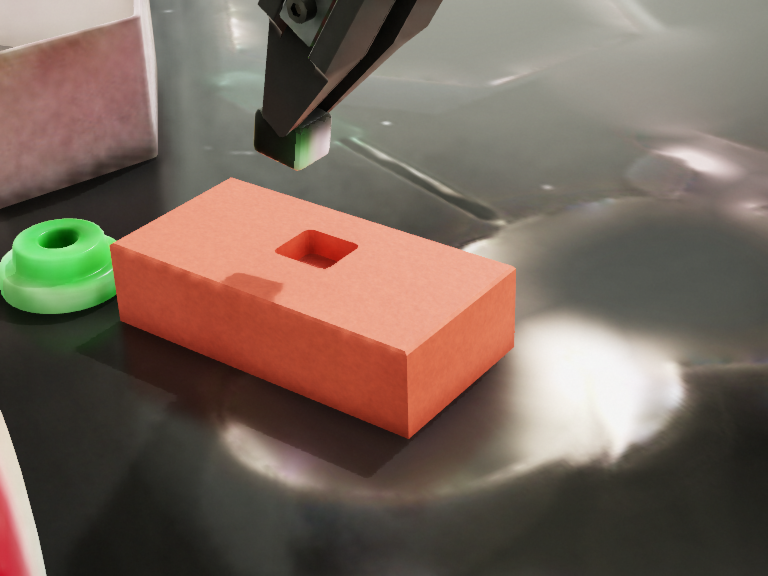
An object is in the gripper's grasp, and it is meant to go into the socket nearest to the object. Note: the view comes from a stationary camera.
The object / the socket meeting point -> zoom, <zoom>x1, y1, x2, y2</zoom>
<zoom>200, 70, 430, 300</zoom>
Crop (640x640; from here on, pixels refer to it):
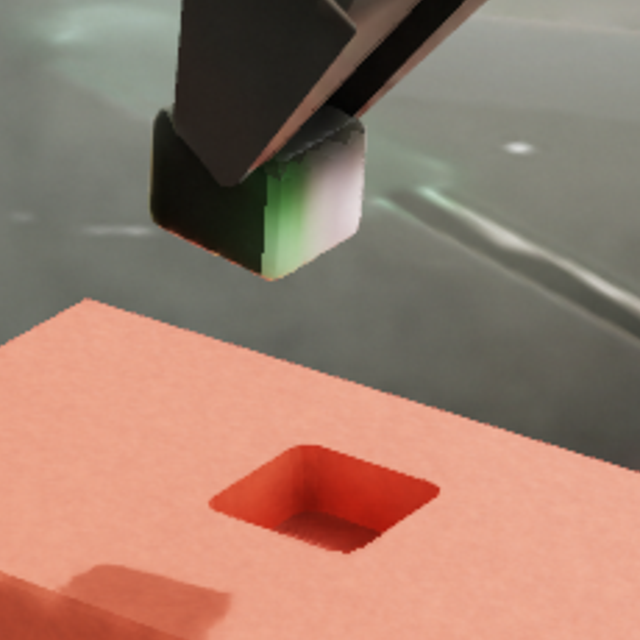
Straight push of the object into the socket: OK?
Not yet. Swing the object's top 6° to the left and 7° further from the camera, pivoting on its lower end. Move the object 4.4 mm to the right and 1.2 mm further from the camera. Then guide it straight in.
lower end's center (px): (254, 231)
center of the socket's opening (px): (324, 496)
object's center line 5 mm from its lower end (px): (257, 178)
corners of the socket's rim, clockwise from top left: (198, 505), (302, 440), (449, 488), (348, 557)
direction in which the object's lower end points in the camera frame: [-0.09, 0.79, 0.60]
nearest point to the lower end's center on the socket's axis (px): (308, 221)
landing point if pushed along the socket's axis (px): (272, 507)
